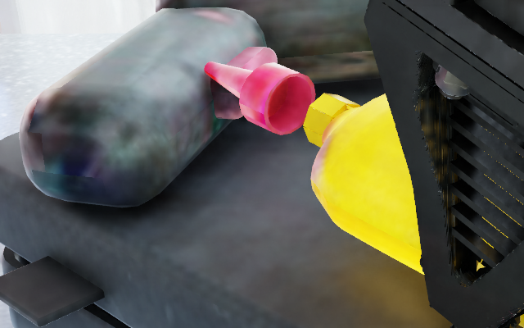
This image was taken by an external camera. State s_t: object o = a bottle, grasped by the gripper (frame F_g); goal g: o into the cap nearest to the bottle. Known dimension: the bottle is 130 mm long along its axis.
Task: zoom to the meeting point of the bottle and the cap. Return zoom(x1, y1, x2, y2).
zoom(240, 60, 430, 250)
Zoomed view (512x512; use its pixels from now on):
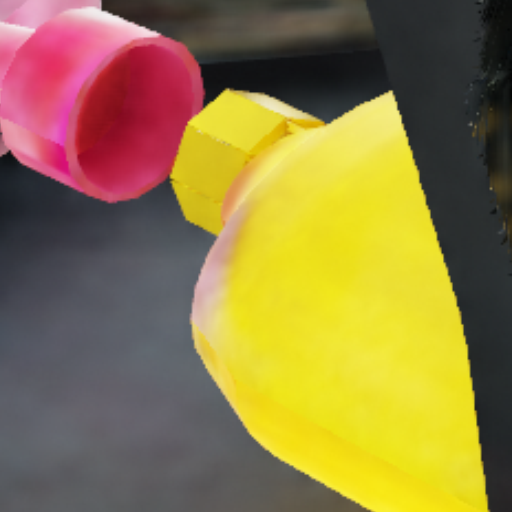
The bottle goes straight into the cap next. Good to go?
Yes. It's lined up and straight, so slide it straight in.
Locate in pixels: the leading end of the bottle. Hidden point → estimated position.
[226, 157]
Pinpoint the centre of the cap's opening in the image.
[134, 119]
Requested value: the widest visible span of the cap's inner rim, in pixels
156 px
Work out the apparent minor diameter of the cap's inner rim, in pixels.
109 px
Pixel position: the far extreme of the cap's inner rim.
[182, 142]
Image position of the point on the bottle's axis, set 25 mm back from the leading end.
[396, 240]
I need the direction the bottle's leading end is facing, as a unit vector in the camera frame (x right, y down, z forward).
[-0.63, -0.35, 0.69]
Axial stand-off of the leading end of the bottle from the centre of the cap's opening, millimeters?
14.5 mm
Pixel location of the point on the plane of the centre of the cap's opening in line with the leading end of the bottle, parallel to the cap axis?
[136, 113]
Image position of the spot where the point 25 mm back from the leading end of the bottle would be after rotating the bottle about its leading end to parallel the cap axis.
[394, 239]
